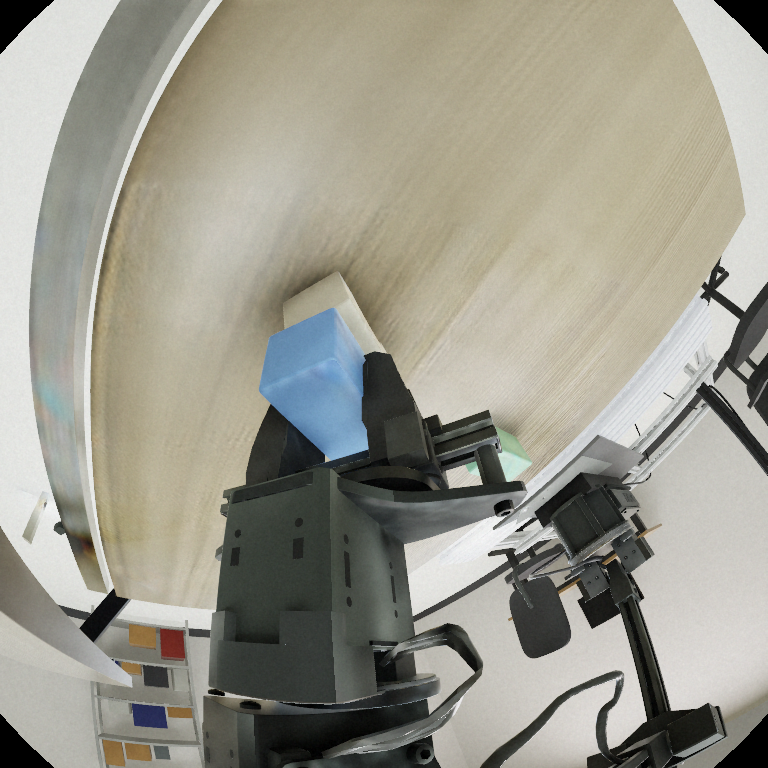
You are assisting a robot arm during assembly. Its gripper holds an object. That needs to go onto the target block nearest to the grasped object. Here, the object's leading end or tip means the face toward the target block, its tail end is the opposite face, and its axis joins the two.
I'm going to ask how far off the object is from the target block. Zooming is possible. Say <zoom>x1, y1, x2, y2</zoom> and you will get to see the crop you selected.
<zoom>130, 180, 420, 470</zoom>
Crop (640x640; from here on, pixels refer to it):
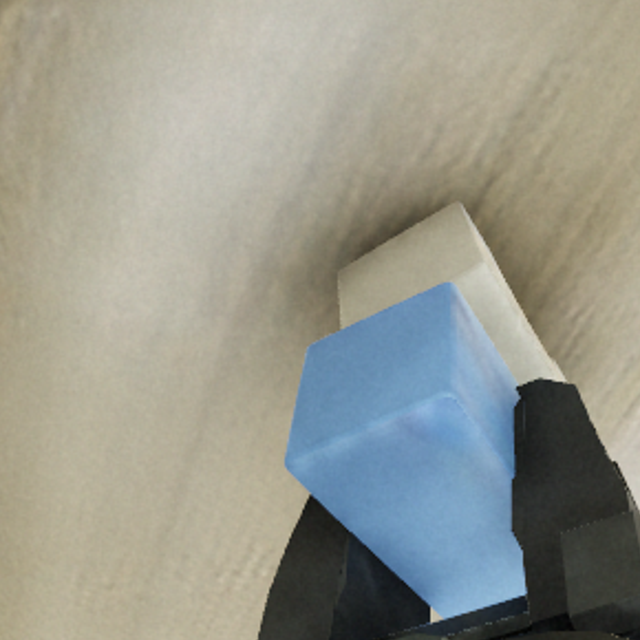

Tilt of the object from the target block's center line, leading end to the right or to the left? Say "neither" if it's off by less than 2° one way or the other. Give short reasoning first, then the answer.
Leading end at (460,427)
20 mm back along its center line: (463,510)
If it were straight, that would be at (482,501)
The difference has a component of 20.8 px to the left
At about 5.97 px/mm, that's 20.8 / 5.97 = 3.5 mm
Its tail end leans asin(3.5 / 20) = 10° that way, so its leading end points to the right
Final answer: Right

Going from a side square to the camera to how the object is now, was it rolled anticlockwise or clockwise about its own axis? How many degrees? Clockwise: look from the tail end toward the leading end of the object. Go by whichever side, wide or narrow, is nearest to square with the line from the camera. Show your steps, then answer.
Across its leading end, its midline runs from (395,453) to (530,399)
Square to the camera, that would run from (384,429) to (537,425)
So it's rolled about 27° anticlockwise
Final answer: Anticlockwise, 27°

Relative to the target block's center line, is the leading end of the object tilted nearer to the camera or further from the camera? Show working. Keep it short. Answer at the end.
Leading end at (460,427)
20 mm back along its center line: (463,510)
If it were straight, that would be at (482,501)
The difference has a component of 4.6 px further from the camera
At about 4.19 px/mm, that's 4.6 / 4.19 = 1.1 mm
Its tail end leans asin(1.1 / 20) = 3° that way, so its leading end points nearer to the camera
Final answer: Nearer

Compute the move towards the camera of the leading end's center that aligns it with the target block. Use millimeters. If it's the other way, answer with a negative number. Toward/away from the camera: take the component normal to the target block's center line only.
-4.4

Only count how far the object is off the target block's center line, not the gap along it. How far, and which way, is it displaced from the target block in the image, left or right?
6.3 mm left

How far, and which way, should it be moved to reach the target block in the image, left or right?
6.3 mm right

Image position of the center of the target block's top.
(493,420)

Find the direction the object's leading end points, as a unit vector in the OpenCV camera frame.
[-0.11, -0.72, 0.69]

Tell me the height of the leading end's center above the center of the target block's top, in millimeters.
4.4 mm

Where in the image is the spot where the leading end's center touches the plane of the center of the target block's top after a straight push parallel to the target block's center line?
(456,412)

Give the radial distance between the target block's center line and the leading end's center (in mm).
7.7 mm
